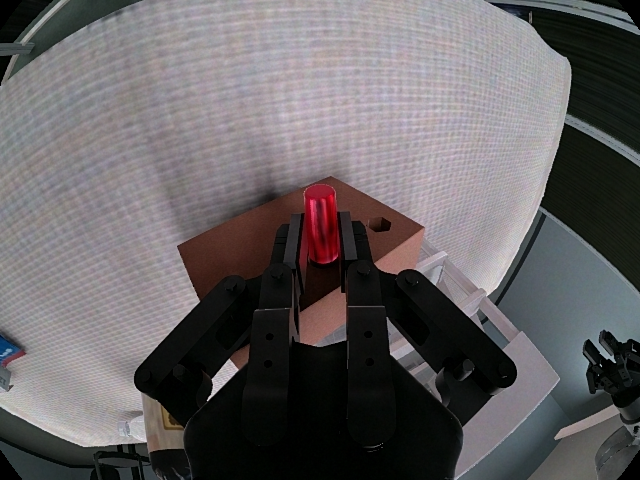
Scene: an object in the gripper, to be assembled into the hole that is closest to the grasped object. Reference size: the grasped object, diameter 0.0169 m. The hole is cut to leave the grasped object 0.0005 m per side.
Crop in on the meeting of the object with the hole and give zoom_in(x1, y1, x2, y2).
zoom_in(250, 180, 390, 320)
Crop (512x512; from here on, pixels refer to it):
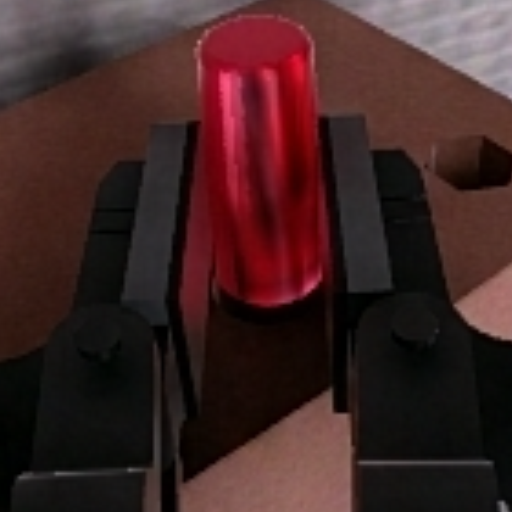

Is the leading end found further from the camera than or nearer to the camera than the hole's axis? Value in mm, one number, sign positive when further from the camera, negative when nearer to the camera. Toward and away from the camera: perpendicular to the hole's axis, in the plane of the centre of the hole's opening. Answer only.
2

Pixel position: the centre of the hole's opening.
(269, 282)

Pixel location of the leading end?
(269, 267)

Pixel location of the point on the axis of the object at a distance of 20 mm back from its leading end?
(263, 167)

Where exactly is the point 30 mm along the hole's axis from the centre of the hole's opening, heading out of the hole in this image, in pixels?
(256, 125)

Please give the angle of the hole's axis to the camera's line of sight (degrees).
46

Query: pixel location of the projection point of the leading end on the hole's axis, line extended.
(268, 277)

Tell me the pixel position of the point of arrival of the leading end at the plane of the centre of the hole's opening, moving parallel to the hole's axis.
(270, 272)

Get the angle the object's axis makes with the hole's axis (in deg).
1
